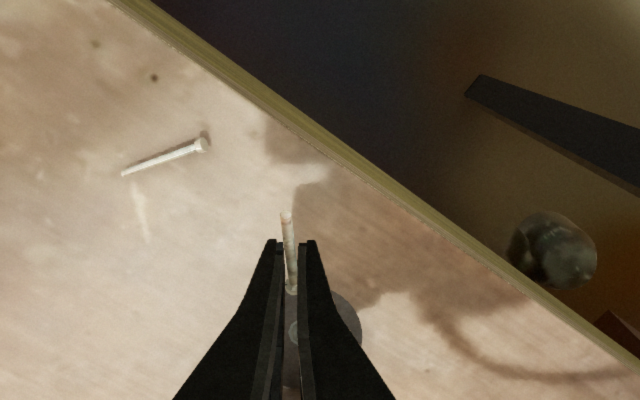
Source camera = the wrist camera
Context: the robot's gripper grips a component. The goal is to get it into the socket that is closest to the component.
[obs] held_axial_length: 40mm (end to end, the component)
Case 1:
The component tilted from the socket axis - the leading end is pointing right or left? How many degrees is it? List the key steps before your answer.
Leading end at [294, 287]
30 mm back along its center line: [288, 235]
If it were straight, that would be at [290, 232]
The difference has a component of 2.4 px left
At about 3.24 px/mm, that's 2.4 / 3.24 = 0.7 mm
Its rear end leans asin(0.7 / 30) = 1° that way, so its leading end points right
Answer: 1° right

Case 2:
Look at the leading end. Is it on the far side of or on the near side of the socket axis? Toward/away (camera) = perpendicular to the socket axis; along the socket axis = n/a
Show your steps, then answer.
Leading end at [294, 287], socket at [304, 332]
Gap along the axis ≈ 21.0 mm
Pushed straight in, it lands at [296, 318]
Its miss has a component of 14.1 px to the far side
Scale that way ≈ 2.34 px/mm
Offset = 14.1 / 2.34 = 6.0 mm
Answer: Far side
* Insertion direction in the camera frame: [0.00, 0.70, 0.71]
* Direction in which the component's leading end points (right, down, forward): [0.03, 0.67, 0.74]
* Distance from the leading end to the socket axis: 6.5 mm
